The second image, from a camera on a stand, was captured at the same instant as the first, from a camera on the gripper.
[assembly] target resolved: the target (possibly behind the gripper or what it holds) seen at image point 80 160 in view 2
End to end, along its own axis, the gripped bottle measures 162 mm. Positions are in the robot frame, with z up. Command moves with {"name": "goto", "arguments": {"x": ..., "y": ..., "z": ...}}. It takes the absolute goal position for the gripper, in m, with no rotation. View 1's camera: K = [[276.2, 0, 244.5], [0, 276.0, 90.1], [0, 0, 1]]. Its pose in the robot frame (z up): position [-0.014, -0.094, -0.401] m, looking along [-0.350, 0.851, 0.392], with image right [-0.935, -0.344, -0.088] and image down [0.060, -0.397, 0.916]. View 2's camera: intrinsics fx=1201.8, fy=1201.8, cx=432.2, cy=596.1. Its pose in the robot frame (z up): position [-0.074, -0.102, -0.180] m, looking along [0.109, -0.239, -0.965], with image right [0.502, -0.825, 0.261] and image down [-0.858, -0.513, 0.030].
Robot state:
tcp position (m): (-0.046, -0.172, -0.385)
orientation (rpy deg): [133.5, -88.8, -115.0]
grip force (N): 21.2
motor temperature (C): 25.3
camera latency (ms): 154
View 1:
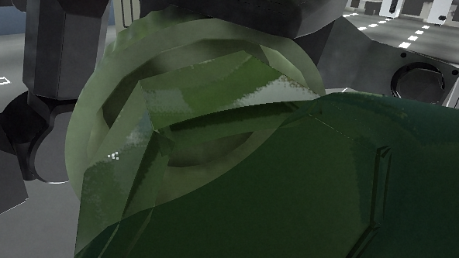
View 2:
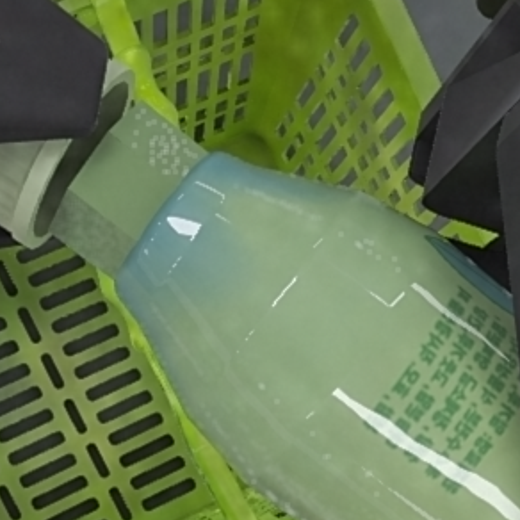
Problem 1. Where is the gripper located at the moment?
(-0.046, -0.172, -0.385)
